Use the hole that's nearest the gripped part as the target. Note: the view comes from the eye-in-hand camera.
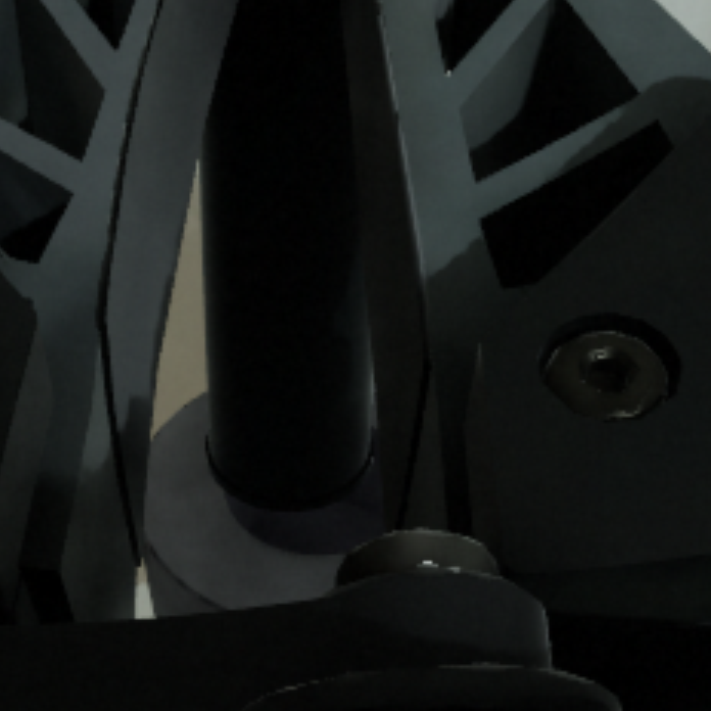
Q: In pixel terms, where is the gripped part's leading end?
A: (289, 454)

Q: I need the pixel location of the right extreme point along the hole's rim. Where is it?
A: (417, 478)

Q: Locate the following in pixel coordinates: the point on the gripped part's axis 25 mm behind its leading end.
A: (290, 329)

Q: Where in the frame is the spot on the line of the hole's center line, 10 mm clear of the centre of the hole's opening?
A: (320, 442)

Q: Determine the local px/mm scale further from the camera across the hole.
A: 4.9

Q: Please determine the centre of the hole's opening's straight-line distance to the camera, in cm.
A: 18.3 cm

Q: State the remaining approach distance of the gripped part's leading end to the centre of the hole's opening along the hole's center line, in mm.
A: 10.2 mm

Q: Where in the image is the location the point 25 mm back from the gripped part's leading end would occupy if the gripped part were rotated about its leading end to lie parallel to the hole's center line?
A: (285, 335)

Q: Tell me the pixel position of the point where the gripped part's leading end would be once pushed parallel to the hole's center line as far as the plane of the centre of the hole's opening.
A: (290, 496)

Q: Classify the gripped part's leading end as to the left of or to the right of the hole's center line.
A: left

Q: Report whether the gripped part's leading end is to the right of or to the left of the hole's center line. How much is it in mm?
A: 4.4 mm left

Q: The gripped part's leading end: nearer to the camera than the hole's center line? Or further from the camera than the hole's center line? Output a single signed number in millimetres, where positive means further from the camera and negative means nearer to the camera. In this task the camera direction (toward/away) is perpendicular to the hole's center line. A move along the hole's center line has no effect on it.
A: -2.6

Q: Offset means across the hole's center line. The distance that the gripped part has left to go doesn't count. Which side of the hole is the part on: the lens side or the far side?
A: the lens side

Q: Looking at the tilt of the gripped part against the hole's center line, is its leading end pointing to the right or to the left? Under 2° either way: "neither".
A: neither

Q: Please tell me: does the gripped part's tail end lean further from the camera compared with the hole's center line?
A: yes

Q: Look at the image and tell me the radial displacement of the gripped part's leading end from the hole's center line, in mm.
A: 5.1
